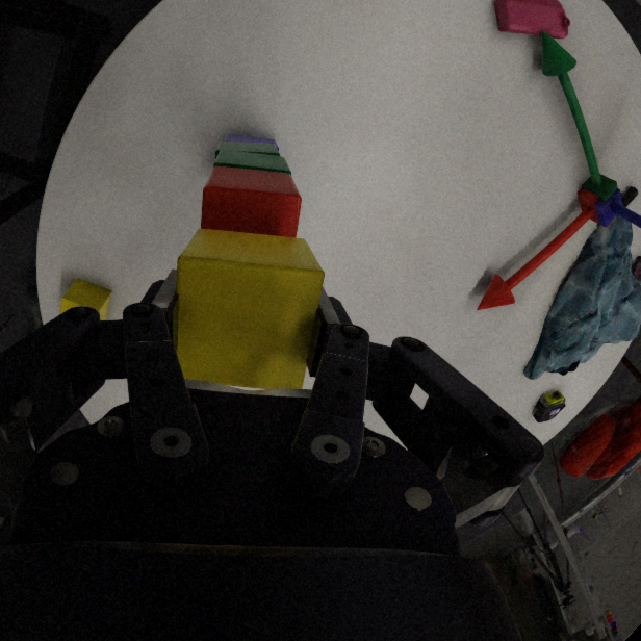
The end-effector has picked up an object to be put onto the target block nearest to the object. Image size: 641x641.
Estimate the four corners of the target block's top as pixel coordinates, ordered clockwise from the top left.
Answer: [202, 186], [302, 196], [288, 281], [198, 273]

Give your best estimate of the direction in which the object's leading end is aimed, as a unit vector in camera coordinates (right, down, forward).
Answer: [0.00, -0.28, 0.96]

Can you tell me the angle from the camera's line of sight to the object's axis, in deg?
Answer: 20

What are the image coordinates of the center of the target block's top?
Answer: [248, 236]

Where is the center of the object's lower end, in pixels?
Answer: [246, 284]

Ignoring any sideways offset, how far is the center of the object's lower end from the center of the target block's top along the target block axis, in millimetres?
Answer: 25.7 mm

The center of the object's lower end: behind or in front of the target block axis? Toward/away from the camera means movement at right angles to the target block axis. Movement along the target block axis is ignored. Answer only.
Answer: behind

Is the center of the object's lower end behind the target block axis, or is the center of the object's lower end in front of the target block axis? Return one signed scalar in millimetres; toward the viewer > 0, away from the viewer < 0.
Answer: -13.6

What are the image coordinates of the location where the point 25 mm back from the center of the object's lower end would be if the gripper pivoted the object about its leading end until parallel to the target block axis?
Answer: [245, 314]

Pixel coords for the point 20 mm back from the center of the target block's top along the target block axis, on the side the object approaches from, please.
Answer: [247, 253]

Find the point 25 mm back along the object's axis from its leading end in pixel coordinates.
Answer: [246, 305]

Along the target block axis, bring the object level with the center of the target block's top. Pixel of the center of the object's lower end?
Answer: [246, 259]

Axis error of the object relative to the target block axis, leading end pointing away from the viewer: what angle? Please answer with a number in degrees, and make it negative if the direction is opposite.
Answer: 10

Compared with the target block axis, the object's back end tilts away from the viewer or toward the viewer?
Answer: toward
